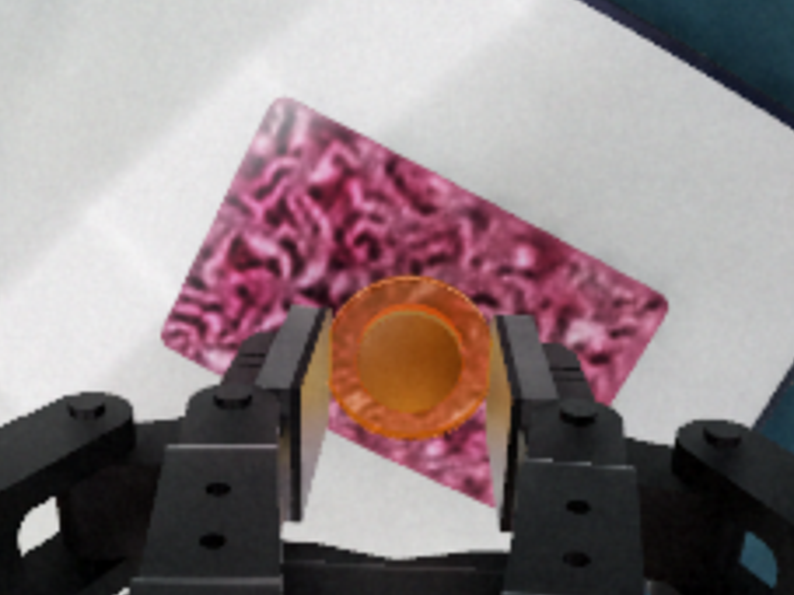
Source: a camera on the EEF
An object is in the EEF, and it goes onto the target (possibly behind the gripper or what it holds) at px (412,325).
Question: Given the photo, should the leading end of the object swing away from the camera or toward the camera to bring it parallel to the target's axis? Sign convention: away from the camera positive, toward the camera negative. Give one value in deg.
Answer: -1

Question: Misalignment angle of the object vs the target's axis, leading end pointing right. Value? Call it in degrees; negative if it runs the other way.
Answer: 0

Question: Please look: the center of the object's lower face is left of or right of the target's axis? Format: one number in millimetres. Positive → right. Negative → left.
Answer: -0.4

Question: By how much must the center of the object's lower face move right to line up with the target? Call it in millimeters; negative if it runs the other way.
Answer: 0.4
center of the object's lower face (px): [409, 354]
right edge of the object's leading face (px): [493, 356]
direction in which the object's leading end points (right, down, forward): [0.03, -0.17, 0.98]
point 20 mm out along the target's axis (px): [411, 362]
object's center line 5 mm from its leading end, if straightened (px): [409, 364]
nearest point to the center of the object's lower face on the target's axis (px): [411, 356]
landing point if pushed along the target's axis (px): [411, 322]
